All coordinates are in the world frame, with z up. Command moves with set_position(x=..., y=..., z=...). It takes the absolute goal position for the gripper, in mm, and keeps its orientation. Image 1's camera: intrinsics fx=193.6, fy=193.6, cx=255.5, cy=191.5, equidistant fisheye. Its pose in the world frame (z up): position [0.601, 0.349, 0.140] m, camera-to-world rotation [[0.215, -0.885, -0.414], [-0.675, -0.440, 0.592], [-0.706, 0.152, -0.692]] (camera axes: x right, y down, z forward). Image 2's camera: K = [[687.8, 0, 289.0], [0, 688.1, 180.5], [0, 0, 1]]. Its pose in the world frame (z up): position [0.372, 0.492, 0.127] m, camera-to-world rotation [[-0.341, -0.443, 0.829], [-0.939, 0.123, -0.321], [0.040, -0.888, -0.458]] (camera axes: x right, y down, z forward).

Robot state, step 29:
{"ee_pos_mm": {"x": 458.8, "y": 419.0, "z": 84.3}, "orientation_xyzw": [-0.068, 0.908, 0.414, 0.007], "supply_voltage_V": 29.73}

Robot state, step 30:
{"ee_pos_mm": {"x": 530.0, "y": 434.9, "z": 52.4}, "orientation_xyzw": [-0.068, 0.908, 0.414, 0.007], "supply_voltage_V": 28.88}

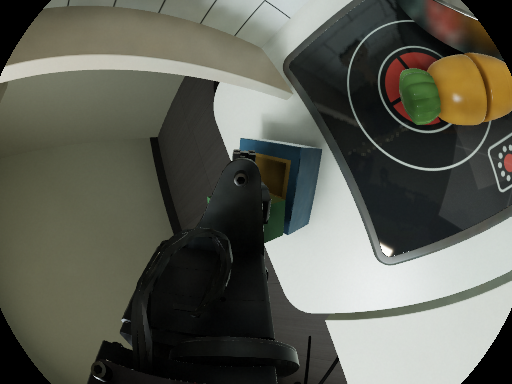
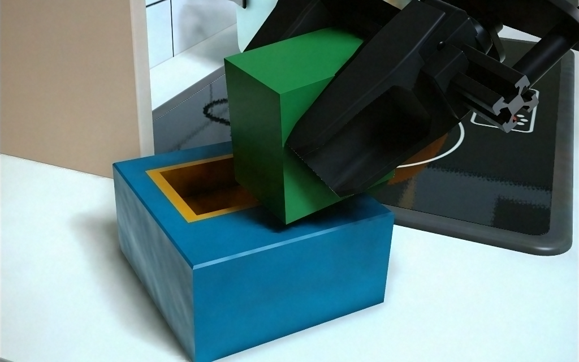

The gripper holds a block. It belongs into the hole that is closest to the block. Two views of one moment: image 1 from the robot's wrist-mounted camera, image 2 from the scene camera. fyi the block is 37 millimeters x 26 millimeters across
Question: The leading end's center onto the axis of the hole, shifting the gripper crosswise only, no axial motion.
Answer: set_position(x=548.6, y=451.7, z=52.4)
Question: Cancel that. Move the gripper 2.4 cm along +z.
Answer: set_position(x=530.0, y=434.9, z=76.4)
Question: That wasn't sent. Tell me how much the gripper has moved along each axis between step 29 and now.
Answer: {"x": 71.2, "y": 15.9, "z": -31.9}
